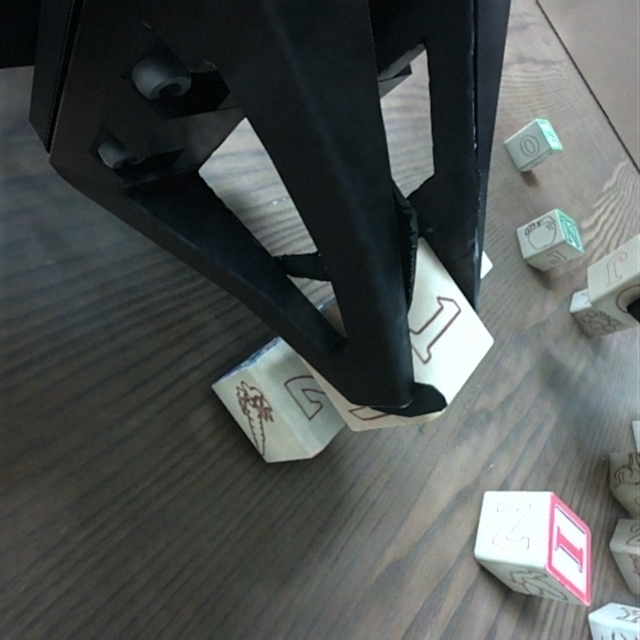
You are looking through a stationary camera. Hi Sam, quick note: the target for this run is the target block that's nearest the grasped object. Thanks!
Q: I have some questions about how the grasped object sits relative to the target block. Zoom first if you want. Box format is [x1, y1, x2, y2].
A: [200, 270, 480, 550]
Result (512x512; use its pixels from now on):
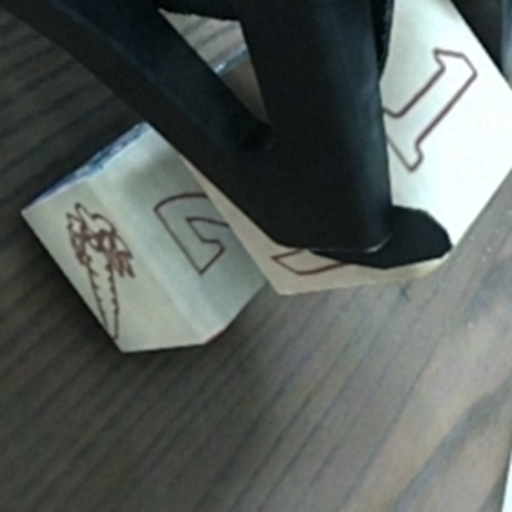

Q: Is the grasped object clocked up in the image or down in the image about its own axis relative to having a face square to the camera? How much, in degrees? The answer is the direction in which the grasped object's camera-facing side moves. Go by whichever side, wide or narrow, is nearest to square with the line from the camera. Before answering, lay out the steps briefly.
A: Across its leading end, its midline runs from (217, 67) to (333, 231)
Square to the camera, that would run from (235, 57) to (316, 244)
So it's rolled about 15° down in the image
Answer: down, 15 deg

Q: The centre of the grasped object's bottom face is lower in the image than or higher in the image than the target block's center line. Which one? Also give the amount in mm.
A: higher, 3.6 mm

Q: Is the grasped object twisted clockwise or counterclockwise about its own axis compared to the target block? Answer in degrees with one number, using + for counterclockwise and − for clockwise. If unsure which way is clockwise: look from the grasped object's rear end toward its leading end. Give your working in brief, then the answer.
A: Across its leading end, its midline runs from (217, 67) to (333, 231)
Matched to the target block, that would run from (216, 67) to (333, 230)
So it's rolled about 0°
Answer: 0

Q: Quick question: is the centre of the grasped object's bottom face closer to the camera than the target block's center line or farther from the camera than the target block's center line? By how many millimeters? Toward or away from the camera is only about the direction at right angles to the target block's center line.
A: farther, 5.5 mm

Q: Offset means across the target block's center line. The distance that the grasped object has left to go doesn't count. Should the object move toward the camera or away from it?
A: toward

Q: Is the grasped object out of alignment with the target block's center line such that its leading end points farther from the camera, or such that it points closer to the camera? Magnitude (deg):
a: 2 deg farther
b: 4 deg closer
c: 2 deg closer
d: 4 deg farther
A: d
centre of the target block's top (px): (215, 199)
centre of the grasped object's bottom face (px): (275, 149)
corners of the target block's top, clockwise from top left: (92, 169), (214, 77), (316, 224), (215, 341)
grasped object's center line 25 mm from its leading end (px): (393, 99)

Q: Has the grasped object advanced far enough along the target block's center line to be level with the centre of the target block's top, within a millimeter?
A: no
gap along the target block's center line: 11.2 mm
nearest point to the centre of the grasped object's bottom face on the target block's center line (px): (258, 183)
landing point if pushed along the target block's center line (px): (232, 168)
